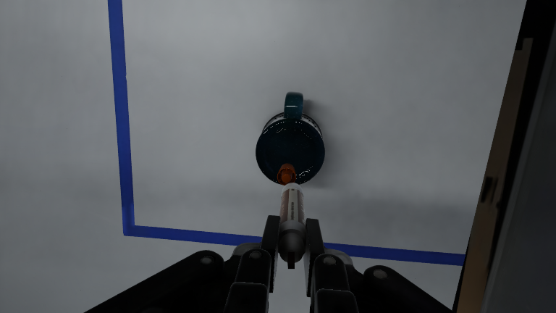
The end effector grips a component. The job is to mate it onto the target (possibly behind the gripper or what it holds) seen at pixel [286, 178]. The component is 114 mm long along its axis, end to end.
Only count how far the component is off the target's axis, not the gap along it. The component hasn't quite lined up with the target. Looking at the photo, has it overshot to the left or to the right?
It has overshot to the right.
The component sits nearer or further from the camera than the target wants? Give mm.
Further, 5 mm.
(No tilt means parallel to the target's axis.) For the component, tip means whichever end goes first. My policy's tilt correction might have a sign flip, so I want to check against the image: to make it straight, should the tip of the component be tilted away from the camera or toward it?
The tip should be tilted toward the camera.
